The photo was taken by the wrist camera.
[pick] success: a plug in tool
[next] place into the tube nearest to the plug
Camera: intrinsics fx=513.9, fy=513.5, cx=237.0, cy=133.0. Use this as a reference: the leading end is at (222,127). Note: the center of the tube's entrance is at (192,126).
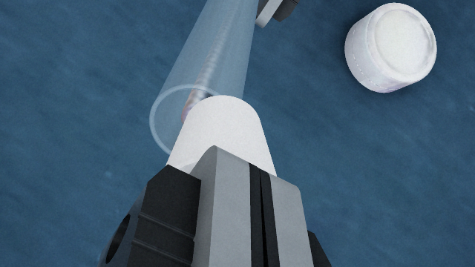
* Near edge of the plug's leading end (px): (232,94)
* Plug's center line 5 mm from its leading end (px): (222,141)
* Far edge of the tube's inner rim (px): (184,158)
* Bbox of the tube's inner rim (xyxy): [153, 89, 231, 159]
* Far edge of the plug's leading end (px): (214,158)
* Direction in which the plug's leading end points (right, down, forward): [0.00, -0.53, 0.85]
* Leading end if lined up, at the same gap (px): (180,163)
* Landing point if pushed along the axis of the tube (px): (229,92)
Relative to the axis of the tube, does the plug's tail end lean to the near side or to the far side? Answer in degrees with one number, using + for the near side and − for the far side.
-2
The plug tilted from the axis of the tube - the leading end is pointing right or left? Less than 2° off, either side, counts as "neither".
Left
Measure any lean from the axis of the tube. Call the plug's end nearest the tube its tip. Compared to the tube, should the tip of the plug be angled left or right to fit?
Right.
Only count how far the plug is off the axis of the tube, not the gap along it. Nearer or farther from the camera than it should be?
nearer
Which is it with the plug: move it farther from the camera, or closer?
Move it farther from the camera, 11 mm.
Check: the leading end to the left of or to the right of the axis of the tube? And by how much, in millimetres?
Right, 6 mm
